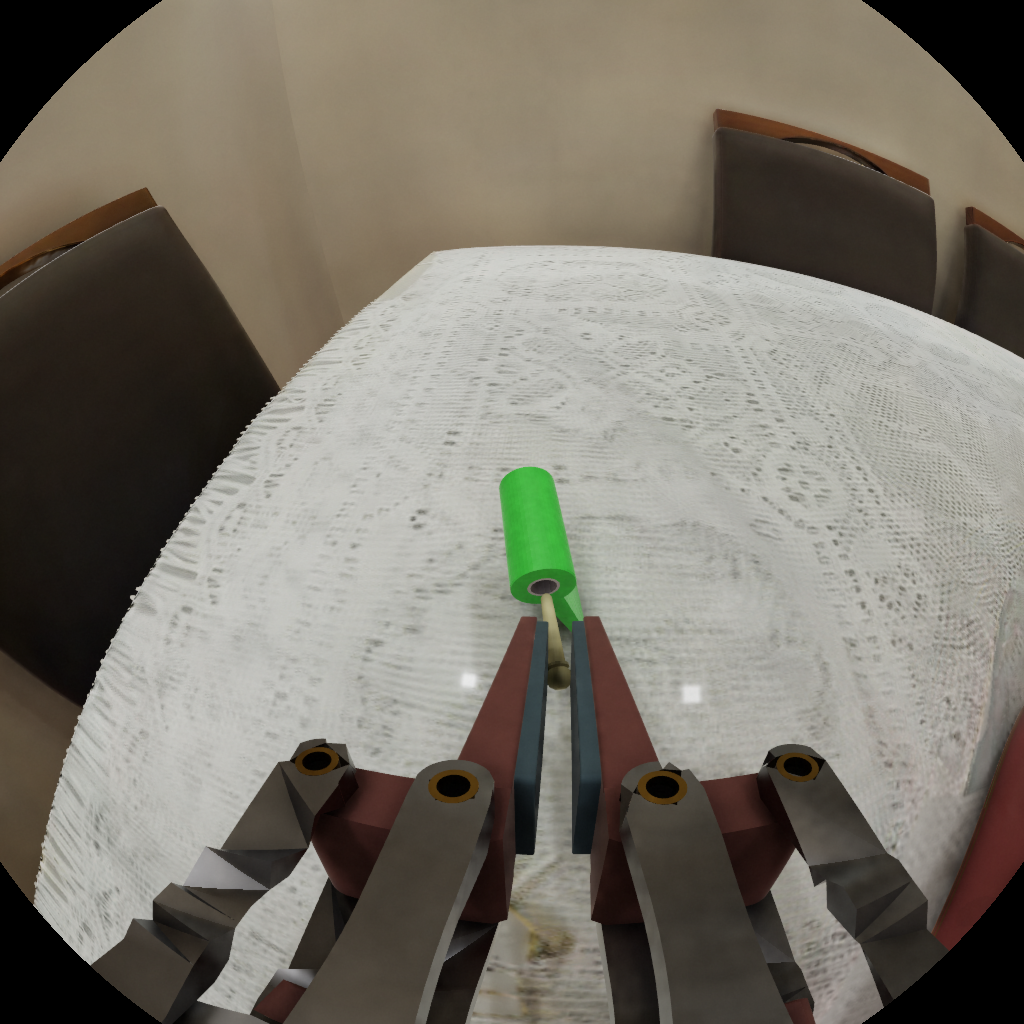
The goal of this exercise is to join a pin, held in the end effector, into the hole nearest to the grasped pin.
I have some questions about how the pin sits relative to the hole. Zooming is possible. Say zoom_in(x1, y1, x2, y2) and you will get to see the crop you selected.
zoom_in(470, 550, 600, 680)
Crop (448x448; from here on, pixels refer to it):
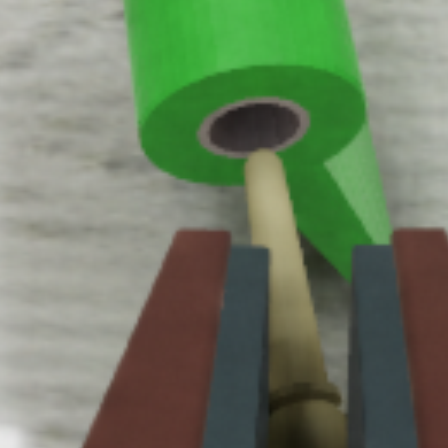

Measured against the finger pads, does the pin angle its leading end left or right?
left

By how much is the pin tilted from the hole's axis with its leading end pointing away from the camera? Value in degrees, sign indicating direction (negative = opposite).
0

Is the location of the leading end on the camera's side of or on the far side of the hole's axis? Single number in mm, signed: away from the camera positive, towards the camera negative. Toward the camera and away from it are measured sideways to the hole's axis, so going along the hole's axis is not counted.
2.1

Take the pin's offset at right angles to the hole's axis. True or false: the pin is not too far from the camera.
False

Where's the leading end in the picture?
(261, 156)

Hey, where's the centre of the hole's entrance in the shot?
(253, 128)

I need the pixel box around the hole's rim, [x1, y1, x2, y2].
[208, 103, 299, 152]

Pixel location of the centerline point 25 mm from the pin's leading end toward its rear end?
(304, 420)

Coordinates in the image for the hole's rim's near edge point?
(249, 104)

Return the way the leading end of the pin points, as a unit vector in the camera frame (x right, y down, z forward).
[-0.10, -0.74, 0.67]

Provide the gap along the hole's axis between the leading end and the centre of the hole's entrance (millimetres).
1.7 mm

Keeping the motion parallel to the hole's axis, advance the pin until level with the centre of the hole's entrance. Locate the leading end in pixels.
(258, 140)
